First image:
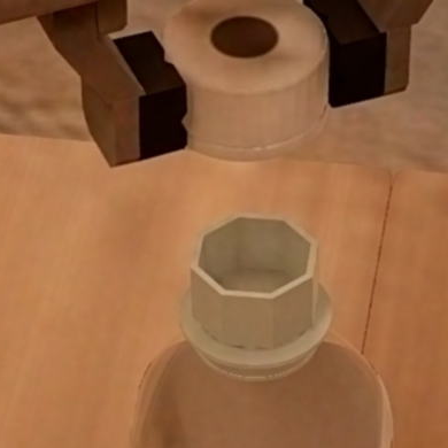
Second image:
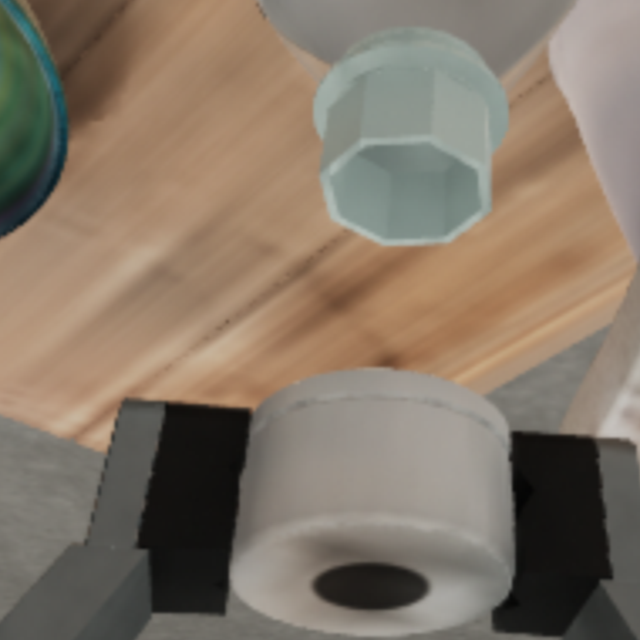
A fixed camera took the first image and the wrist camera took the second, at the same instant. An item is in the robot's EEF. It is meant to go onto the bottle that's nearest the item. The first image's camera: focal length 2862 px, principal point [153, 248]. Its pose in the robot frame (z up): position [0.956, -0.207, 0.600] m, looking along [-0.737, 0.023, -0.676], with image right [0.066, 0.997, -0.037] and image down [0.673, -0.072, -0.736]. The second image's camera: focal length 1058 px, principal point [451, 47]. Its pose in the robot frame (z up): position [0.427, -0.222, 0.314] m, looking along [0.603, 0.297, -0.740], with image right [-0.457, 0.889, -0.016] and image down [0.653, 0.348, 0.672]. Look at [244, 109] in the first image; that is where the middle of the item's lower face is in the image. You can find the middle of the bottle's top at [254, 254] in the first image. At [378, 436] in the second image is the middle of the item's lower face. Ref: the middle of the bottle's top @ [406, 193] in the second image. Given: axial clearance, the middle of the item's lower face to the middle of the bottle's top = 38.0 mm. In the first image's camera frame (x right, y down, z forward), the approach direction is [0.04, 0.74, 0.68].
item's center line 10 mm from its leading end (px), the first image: [244, 68]
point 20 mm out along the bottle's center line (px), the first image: [252, 178]
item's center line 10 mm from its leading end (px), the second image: [374, 519]
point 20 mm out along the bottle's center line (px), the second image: [399, 309]
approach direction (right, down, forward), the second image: [0.02, -0.67, 0.74]
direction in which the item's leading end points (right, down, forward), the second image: [0.00, -0.67, 0.74]
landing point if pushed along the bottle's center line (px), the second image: [396, 192]
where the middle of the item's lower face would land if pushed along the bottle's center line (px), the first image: [247, 256]
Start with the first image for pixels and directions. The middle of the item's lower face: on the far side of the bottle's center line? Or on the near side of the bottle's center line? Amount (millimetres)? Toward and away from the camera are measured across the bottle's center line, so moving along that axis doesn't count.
near side, 0.7 mm
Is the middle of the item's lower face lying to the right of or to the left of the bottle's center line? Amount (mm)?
left, 1.4 mm
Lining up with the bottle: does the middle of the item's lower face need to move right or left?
right
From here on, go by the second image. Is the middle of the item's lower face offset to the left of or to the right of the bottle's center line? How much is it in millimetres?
left, 1.5 mm
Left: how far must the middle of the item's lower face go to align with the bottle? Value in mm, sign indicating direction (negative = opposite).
-1.5
